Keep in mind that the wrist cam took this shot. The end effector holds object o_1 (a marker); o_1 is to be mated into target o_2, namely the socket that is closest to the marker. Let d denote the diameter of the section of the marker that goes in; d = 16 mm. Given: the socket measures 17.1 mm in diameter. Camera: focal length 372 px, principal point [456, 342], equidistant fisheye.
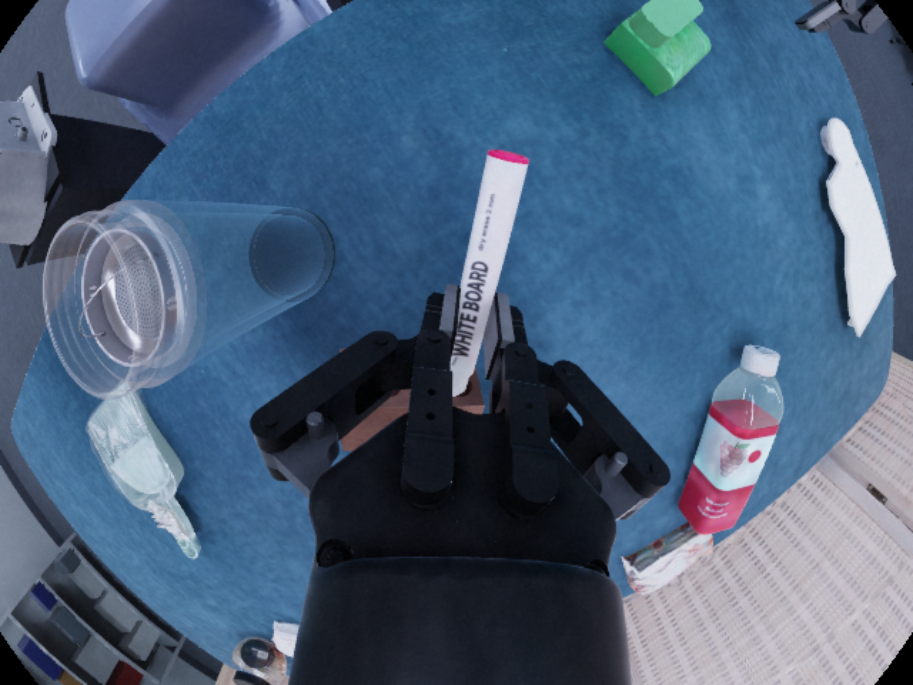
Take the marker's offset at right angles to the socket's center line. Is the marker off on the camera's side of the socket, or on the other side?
the camera's side
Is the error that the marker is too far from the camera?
No
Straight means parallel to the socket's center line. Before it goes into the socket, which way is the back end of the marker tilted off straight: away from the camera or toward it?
The back end is tilted 6° away from the camera.
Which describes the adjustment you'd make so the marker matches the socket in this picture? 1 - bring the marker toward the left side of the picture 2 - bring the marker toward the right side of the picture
2
